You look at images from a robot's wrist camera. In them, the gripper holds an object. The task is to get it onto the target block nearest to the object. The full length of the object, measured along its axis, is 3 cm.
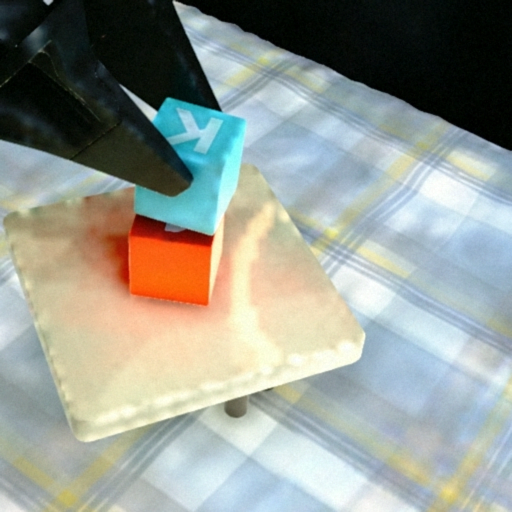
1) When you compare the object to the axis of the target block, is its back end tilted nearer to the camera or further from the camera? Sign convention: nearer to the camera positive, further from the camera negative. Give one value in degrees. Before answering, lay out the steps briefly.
If it were straight, the object would be seen about 49° from end-on
It's seen about 48° from end-on
Its back end leans 49 - 48 = 1° nearer to the camera, so its bottom points further from the camera
So: 1
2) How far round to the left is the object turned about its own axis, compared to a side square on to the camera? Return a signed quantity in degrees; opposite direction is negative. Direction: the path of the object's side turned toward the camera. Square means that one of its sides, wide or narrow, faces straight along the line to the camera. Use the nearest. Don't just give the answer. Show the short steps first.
Across its bottom, its midline runs from (147, 188) to (225, 210)
Square to the camera, that would run from (145, 194) to (227, 203)
So it's rolled about 15° to the left
So: 15
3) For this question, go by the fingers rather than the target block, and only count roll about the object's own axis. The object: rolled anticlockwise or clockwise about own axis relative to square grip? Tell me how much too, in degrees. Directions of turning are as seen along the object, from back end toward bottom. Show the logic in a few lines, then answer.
Across its bottom, its midline runs from (147, 188) to (225, 210)
Square in the fingers, that would run from (148, 187) to (225, 211)
So it's rolled about 2° anticlockwise
So: anticlockwise, 2 degrees
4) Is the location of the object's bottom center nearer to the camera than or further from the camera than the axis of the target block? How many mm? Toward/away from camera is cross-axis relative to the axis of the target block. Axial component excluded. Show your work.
Bottom at (186, 199), target block at (178, 213)
Gap along the axis ≈ 4.0 mm
Pushed straight on, it lands at (186, 207)
Its miss has a component of 5.6 px further from the camera
Scale that way ≈ 1.88 px/mm
Offset = 5.6 / 1.88 = 3.0 mm
So: further, 3.0 mm
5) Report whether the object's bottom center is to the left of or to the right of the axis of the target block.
right
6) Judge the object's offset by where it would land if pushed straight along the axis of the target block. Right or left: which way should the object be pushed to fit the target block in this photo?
It should be pushed to the left.
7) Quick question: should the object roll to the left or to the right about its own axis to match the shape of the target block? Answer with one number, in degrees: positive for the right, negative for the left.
8
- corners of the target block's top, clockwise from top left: (146, 180), (225, 192), (212, 247), (127, 235)
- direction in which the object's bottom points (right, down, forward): [-0.13, 0.70, 0.70]
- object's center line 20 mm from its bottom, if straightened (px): (187, 154)
